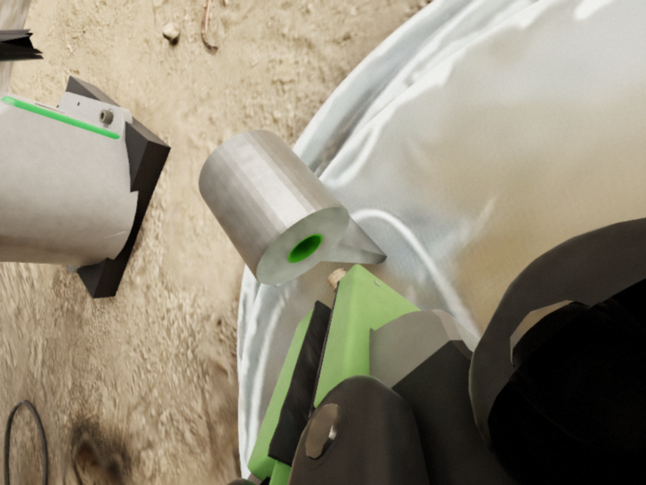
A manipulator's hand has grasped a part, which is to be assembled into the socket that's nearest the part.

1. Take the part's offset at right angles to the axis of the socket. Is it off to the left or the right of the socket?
right

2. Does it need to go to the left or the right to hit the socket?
left

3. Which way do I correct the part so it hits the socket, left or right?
left

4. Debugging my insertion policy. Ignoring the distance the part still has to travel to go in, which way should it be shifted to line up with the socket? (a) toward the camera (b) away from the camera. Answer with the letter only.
a

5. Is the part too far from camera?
Yes
